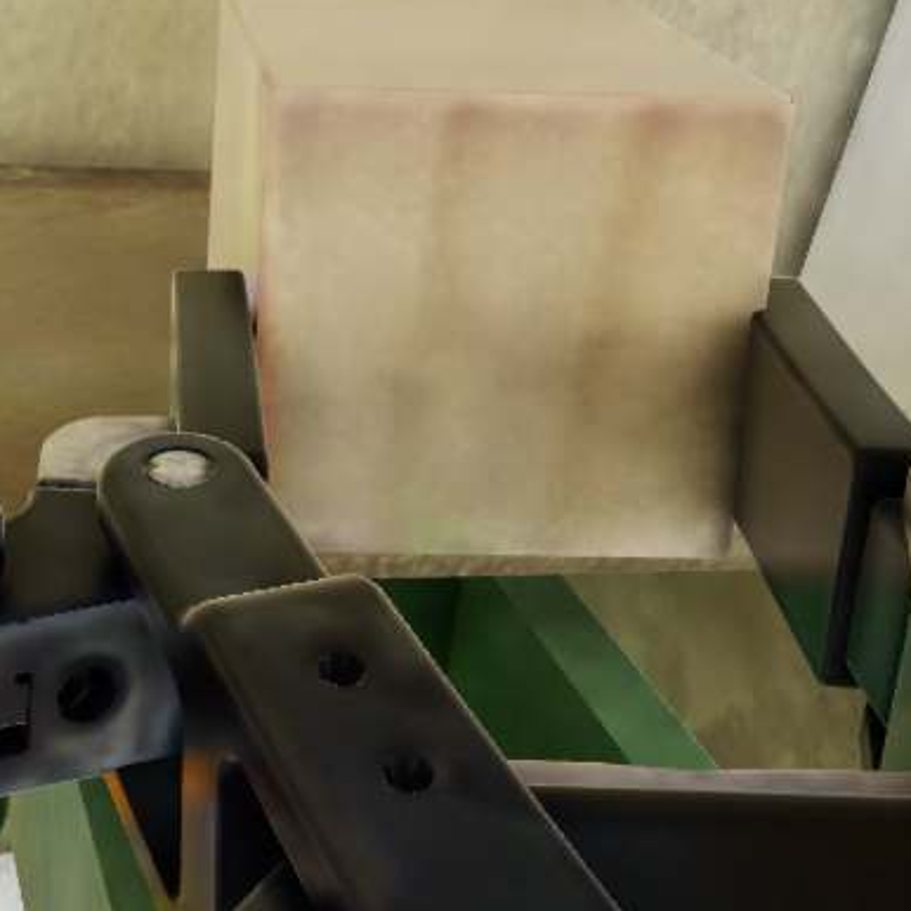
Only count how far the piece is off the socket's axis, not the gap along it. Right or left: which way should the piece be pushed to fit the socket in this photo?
It should be pushed to the left.
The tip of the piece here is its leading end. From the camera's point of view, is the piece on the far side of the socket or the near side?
The far side
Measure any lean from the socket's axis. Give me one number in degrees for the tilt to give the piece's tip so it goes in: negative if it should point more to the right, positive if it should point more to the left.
+3°
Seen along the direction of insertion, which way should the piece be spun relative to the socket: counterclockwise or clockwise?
It should be spun counterclockwise.
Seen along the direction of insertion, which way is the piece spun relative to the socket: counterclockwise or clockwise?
It's spun clockwise.
